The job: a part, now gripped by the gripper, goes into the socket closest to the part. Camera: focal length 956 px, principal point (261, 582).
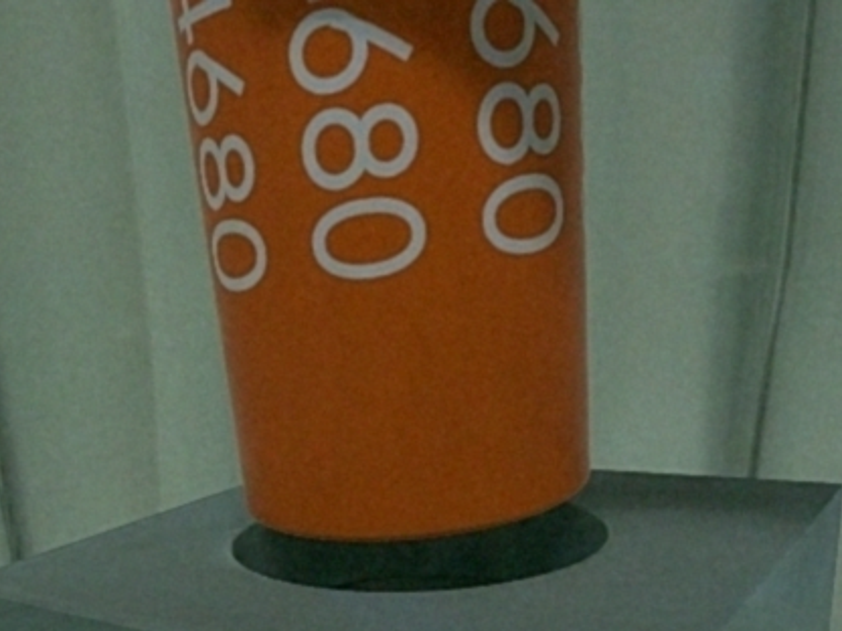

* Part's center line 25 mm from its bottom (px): (396, 298)
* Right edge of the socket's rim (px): (606, 523)
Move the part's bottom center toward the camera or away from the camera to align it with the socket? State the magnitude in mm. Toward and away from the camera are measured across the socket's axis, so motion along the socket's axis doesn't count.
0.2 mm toward
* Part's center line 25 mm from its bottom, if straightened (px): (405, 296)
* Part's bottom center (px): (412, 486)
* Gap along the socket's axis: 6.5 mm
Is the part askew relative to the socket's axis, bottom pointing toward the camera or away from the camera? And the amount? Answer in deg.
3° away
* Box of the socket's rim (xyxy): [233, 490, 608, 591]
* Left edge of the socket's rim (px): (233, 540)
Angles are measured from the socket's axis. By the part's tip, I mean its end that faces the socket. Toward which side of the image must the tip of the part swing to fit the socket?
Left
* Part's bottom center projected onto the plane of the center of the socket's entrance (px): (414, 531)
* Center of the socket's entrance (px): (413, 532)
